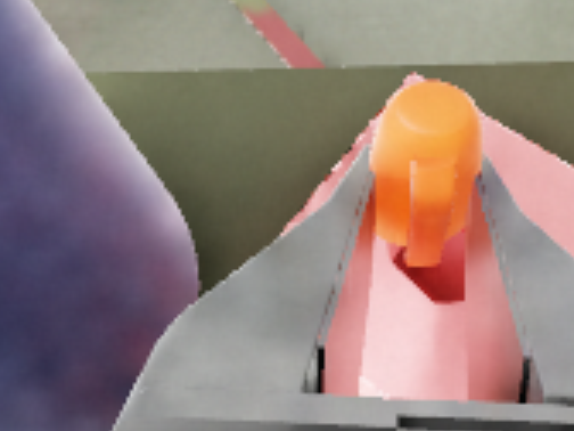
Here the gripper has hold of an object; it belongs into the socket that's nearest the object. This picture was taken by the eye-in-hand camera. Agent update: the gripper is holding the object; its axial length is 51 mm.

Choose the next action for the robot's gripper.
Tilt the object's back end 5° left and 2° away from the camera, pivoting on its lower end. Move the object 5 mm right and 5 mm toward the camera. Then push it straight in.
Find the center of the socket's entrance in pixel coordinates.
(444, 247)
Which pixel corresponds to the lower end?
(418, 215)
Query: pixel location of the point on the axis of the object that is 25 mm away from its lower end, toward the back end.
(425, 170)
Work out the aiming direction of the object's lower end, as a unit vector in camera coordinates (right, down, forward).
[-0.07, 0.43, 0.90]
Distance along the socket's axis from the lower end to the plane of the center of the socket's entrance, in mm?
7 mm
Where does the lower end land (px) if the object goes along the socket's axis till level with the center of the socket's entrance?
(419, 226)
